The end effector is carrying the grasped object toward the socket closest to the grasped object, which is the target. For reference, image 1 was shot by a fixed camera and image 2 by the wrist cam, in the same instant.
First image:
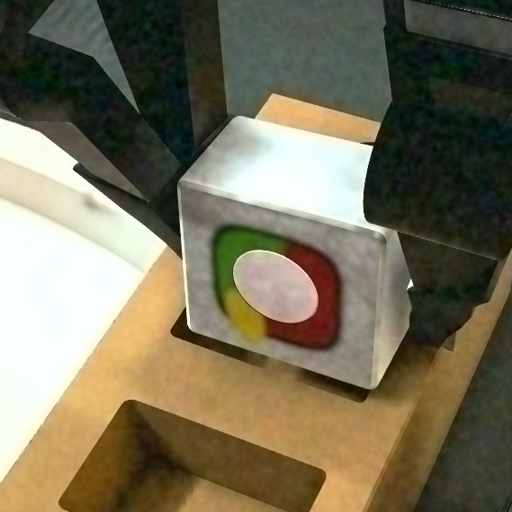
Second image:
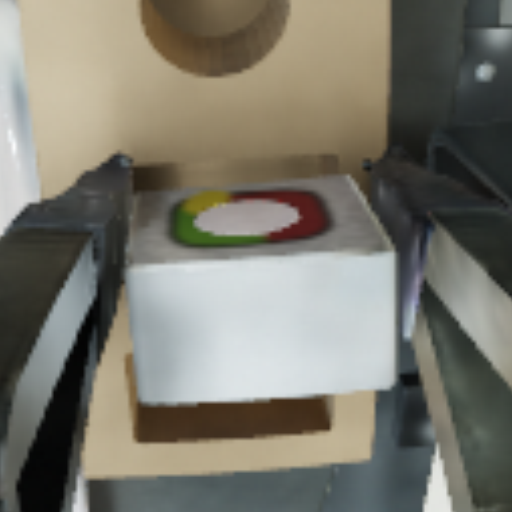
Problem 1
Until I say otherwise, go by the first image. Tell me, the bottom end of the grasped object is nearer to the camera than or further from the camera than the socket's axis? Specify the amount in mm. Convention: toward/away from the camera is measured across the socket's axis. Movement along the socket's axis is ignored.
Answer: Nearer, 4 mm
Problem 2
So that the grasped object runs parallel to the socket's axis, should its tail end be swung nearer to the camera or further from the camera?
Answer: Nearer
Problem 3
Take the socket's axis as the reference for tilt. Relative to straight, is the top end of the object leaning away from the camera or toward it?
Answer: It leans 8 degrees away from the camera.
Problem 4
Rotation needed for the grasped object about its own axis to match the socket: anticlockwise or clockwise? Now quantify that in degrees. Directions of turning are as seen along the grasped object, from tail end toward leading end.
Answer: Clockwise, 1°
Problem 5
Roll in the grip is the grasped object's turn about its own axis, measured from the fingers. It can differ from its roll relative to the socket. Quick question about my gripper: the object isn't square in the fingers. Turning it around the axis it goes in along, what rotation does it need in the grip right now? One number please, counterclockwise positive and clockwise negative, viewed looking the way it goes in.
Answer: -4°
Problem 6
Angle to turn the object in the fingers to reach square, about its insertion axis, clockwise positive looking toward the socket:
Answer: +4°
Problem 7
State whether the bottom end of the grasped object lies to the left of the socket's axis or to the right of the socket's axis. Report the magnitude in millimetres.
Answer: Right, 2 mm
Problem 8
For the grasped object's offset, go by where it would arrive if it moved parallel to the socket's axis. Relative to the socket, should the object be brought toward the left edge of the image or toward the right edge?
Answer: It should be brought toward the left edge.
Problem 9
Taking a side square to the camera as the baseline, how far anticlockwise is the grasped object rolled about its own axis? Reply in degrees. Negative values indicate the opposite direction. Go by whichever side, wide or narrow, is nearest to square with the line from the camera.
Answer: -24
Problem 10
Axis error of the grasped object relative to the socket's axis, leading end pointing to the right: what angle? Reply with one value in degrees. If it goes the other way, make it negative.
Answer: -4
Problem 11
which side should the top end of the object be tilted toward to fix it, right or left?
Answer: left
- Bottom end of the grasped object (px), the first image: [302, 325]
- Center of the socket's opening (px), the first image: [290, 320]
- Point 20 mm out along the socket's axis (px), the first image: [283, 251]
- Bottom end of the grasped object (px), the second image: [246, 239]
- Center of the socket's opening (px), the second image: [224, 222]
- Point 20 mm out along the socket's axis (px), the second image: [231, 285]
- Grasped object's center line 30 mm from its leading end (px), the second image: [259, 314]
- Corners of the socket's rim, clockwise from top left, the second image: [103, 166], [339, 152], [337, 272], [115, 286]
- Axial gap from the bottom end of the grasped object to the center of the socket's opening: 3 mm
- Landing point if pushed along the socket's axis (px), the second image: [245, 231]
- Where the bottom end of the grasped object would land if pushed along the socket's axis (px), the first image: [303, 333]
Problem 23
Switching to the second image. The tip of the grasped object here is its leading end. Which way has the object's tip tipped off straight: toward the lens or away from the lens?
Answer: Away from the lens, by 9°.
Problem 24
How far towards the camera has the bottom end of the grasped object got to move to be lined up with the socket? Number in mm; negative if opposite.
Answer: 2
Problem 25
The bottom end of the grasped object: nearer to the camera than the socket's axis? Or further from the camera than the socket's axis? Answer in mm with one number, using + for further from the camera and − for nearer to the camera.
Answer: 2
